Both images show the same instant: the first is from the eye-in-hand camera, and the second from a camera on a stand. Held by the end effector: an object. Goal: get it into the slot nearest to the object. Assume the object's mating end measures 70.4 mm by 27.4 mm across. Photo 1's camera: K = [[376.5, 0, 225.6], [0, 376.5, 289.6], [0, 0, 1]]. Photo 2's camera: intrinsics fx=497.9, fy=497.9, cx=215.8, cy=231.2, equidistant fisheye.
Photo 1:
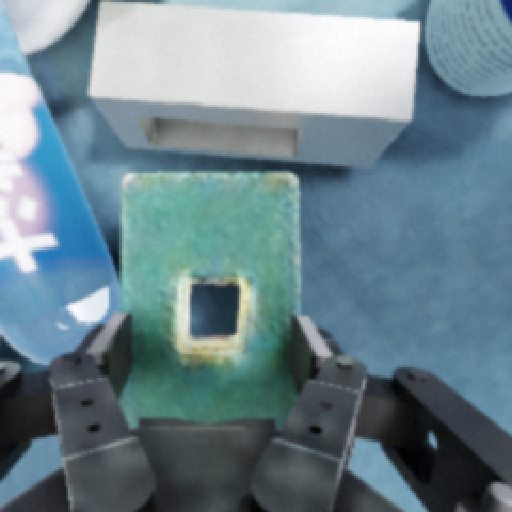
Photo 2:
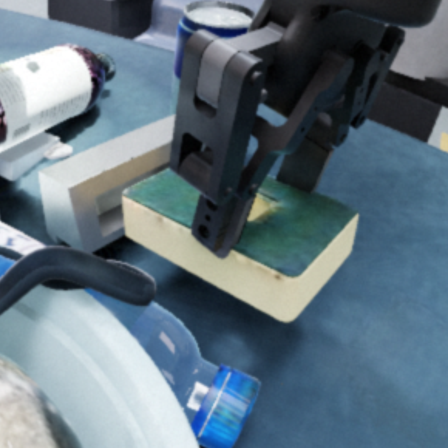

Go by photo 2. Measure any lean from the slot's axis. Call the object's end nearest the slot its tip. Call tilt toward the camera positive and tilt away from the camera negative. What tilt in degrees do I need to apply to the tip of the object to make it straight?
-8°
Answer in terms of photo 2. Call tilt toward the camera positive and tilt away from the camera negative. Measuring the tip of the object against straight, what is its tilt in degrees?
+8°
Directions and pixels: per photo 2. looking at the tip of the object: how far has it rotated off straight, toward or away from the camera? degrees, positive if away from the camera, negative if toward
-8°
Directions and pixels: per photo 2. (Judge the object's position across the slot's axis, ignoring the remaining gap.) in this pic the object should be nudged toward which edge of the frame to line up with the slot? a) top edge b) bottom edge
b
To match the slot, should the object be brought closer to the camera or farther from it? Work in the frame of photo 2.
Farther
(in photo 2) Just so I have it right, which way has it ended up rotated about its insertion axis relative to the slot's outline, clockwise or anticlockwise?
Clockwise
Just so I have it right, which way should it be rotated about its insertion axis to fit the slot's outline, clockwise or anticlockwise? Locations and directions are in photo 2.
Anticlockwise
